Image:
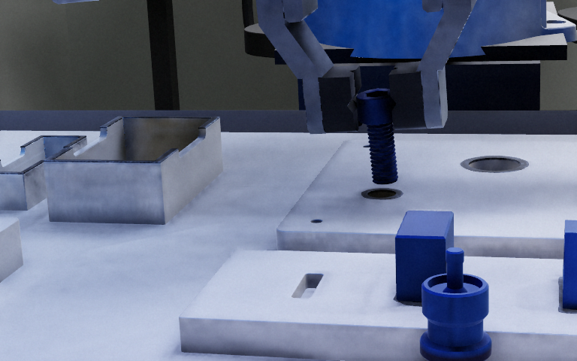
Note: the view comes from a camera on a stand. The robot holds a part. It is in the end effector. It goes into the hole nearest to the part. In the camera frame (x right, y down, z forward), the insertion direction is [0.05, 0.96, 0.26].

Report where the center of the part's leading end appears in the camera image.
[385, 180]

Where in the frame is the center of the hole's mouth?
[381, 193]

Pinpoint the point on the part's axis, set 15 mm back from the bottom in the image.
[380, 134]

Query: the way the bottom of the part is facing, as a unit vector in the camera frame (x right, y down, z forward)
[0.12, 0.94, 0.33]

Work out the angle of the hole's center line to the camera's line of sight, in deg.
74°

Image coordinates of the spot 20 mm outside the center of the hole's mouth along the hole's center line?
[380, 130]

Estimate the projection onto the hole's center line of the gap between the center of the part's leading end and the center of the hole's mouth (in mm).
3.0 mm

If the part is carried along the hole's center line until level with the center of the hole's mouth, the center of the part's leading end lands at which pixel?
[385, 190]

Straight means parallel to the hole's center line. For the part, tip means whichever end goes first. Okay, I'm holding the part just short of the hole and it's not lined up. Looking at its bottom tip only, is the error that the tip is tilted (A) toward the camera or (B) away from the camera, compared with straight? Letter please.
B

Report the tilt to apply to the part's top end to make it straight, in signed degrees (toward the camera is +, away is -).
-4°

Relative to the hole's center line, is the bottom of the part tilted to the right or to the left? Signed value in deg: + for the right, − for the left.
4

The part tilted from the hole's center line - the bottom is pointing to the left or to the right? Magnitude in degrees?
right, 4°

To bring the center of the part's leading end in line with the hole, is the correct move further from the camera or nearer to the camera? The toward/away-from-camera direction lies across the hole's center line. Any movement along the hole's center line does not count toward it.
nearer

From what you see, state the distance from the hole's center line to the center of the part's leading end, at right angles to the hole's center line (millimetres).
4.1 mm
